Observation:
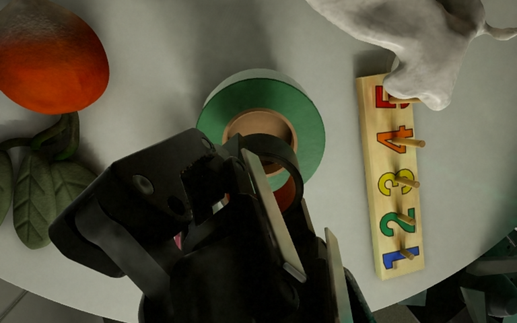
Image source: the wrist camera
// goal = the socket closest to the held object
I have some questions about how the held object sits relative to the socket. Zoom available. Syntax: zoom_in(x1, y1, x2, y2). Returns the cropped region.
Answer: zoom_in(190, 70, 330, 210)
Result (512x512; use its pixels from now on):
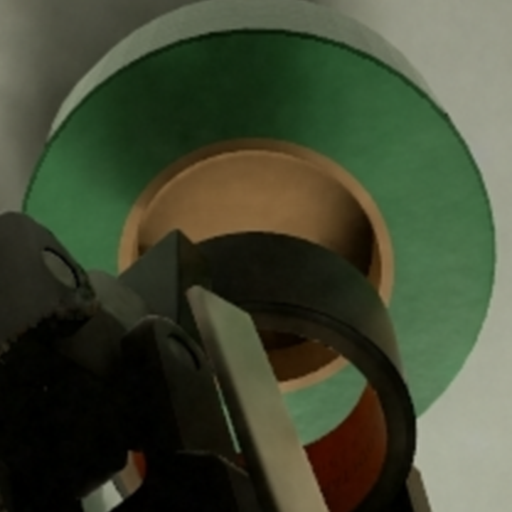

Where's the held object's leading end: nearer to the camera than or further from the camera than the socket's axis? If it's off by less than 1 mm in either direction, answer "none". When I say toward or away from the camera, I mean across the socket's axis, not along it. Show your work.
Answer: Leading end at [257, 358], socket at [256, 272]
Gap along the axis ≈ 31.7 mm
Pushed straight in, it lands at [255, 287]
Its miss has a component of 14.5 px further from the camera
Scale that way ≈ 4.93 px/mm
Offset = 14.5 / 4.93 = 2.9 mm
=> further

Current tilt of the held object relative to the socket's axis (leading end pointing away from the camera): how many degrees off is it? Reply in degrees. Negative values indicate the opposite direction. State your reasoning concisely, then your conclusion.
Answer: Leading end at [257, 358]
10 mm back along its center line: [257, 390]
If it were straight, that would be at [257, 386]
The difference has a component of 4.1 px further from the camera
At about 5.67 px/mm, that's 4.1 / 5.67 = 0.7 mm
Its tail end leans asin(0.7 / 10) = 4° that way, so its leading end points nearer to the camera
=> -4

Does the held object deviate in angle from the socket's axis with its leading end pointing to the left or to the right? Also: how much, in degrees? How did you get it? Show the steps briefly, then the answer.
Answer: Leading end at [257, 358]
10 mm back along its center line: [257, 390]
If it were straight, that would be at [257, 386]
The difference has a component of 0.1 px to the right
At about 6.35 px/mm, that's 0.1 / 6.35 = 0.0 mm
Its tail end leans asin(0.0 / 10) = 0° that way
=> 0°
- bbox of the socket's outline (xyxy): [131, 151, 381, 383]
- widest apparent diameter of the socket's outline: 251 px
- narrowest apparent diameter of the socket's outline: 232 px
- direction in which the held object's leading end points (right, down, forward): [-0.01, -0.48, 0.88]
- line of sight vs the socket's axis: 21°
